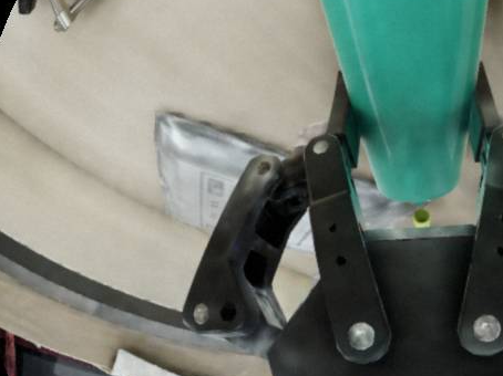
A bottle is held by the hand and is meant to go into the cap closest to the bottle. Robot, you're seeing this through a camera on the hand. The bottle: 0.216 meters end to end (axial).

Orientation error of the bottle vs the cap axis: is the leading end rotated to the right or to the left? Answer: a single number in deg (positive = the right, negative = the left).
-1

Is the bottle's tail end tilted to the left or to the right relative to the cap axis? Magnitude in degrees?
right, 1°
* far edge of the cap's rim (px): x=421, y=209
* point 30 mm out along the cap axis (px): x=419, y=192
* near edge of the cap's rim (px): x=422, y=222

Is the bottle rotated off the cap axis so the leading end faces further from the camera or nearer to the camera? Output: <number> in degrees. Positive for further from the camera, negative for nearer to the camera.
6

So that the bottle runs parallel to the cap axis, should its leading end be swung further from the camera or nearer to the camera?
nearer
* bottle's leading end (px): x=419, y=199
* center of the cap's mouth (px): x=421, y=216
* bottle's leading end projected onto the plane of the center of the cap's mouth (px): x=420, y=210

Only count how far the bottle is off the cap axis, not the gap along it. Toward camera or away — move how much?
4 mm toward the camera.

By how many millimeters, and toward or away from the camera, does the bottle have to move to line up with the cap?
4 mm toward the camera.
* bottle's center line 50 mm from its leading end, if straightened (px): x=414, y=148
